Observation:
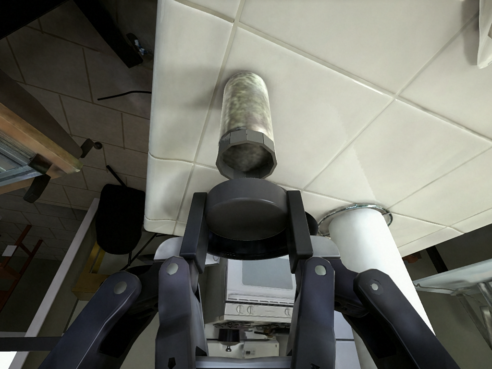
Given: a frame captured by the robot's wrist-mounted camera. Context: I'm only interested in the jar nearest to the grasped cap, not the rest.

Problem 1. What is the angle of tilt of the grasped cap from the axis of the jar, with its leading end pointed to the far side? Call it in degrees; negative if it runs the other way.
0
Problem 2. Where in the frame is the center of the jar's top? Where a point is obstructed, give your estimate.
(246, 164)
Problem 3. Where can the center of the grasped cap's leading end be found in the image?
(246, 202)
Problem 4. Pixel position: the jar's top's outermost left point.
(215, 164)
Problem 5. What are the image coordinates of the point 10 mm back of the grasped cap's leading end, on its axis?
(246, 218)
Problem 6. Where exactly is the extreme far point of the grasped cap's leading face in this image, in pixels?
(246, 222)
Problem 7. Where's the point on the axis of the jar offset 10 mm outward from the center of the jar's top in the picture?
(246, 176)
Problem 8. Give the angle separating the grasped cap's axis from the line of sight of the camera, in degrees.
57°
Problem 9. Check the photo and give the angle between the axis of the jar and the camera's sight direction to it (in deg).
47°
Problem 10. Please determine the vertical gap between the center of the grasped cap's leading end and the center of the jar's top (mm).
29.4 mm
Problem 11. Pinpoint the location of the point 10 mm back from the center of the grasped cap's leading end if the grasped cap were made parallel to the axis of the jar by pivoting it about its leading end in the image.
(246, 218)
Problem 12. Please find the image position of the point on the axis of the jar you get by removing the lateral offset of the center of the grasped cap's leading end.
(246, 202)
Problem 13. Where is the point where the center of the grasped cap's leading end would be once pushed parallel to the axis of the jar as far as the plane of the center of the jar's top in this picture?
(246, 164)
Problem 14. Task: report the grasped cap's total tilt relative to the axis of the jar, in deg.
0°
